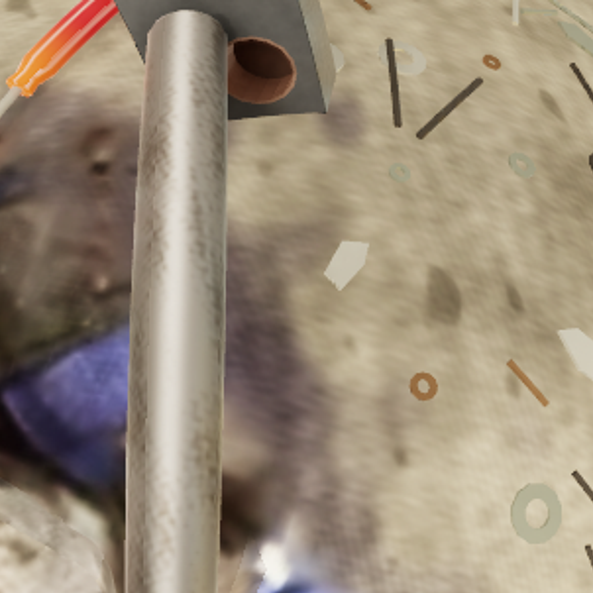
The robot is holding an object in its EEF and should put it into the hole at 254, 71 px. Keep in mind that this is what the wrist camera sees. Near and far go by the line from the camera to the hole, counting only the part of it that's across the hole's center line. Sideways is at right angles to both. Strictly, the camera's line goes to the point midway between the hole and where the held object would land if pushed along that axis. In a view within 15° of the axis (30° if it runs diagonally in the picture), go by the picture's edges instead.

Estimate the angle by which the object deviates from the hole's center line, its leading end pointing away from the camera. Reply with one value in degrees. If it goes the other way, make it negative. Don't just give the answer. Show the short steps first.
Leading end at (187,32)
50 mm back along its center line: (182,154)
If it were straight, that would be at (129,86)
The difference has a component of 46.9 px away from the camera
At about 3.39 px/mm, that's 46.9 / 3.39 = 13.8 mm
Its tail end leans asin(13.8 / 50) = 16° that way, so its leading end points toward the camera
=> -16

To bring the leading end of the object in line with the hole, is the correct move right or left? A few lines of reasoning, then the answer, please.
Leading end at (187,32), hole at (254,71)
Gap along the axis ≈ 5.7 mm
Pushed straight in, it lands at (192,28)
Its miss has a component of 76.0 px left
Scale that way ≈ 3.3 px/mm
Offset = 76.0 / 3.3 = 23.0 mm
=> right

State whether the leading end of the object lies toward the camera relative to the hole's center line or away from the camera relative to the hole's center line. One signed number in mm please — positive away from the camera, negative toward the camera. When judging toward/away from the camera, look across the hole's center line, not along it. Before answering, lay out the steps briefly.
Leading end at (187,32), hole at (254,71)
Gap along the axis ≈ 5.7 mm
Pushed straight in, it lands at (192,28)
Its miss has a component of 4.1 px toward the camera
Scale that way ≈ 2.84 px/mm
Offset = 4.1 / 2.84 = 1.4 mm
=> -1.4

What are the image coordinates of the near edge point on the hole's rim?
(278,47)

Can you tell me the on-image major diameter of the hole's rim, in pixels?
77

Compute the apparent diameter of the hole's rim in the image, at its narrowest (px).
60

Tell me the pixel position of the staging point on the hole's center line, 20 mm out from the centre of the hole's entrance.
(241,90)
